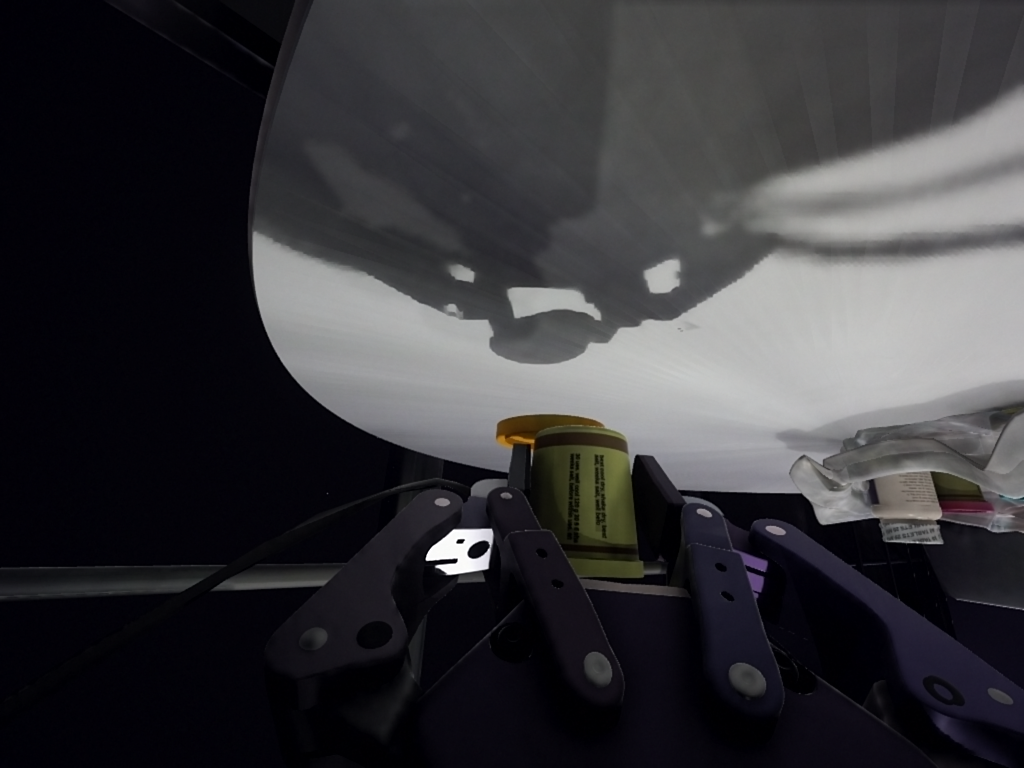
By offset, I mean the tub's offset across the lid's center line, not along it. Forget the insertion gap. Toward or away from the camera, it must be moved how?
Away from the camera
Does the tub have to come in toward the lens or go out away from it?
out
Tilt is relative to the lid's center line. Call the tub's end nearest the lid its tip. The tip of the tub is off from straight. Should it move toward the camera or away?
toward
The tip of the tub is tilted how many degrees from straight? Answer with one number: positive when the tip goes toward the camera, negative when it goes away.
-2°
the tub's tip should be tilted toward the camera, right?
yes
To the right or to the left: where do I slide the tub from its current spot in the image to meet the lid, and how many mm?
To the left, 13.1 mm
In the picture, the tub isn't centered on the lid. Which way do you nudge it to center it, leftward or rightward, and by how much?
Leftward, 13.1 mm
